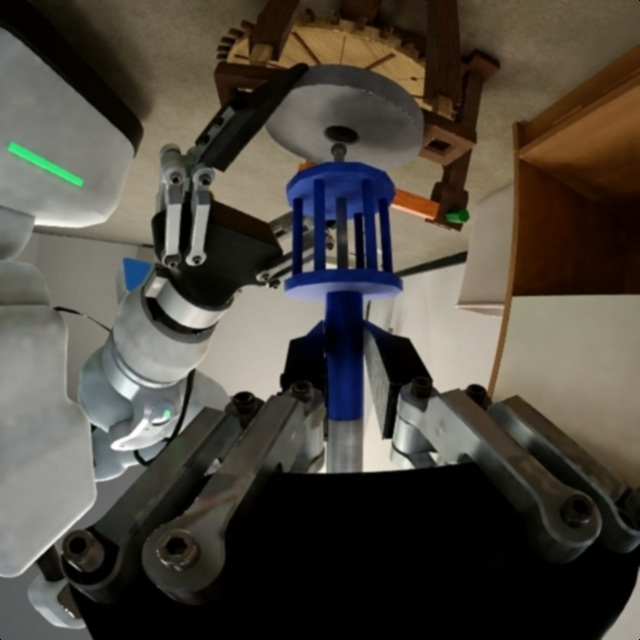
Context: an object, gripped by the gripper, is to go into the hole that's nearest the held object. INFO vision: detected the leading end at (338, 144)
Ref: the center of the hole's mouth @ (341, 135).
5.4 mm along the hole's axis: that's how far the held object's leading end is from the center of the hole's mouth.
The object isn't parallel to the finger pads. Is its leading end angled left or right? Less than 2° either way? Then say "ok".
ok

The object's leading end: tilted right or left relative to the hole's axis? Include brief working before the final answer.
Leading end at (338, 144)
50 mm back along its center line: (342, 235)
If it were straight, that would be at (318, 237)
The difference has a component of 21.8 px right
At about 2.23 px/mm, that's 21.8 / 2.23 = 9.8 mm
Its rear end leans asin(9.8 / 50) = 11° that way, so its leading end points left
So: left

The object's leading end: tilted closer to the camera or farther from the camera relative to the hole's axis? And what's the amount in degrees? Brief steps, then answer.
If it were straight, the object would be seen about 60° from end-on
It's seen about 53° from end-on
Its rear end leans 60 - 53 = 7° closer to the camera, so its leading end points farther from the camera
So: farther, 7°

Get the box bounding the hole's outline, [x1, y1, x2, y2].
[324, 126, 358, 144]

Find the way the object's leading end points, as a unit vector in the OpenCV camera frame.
[-0.01, -1.00, 0.08]

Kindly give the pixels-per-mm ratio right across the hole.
2.0

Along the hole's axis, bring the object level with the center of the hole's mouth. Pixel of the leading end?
(340, 135)

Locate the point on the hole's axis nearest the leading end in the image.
(339, 144)
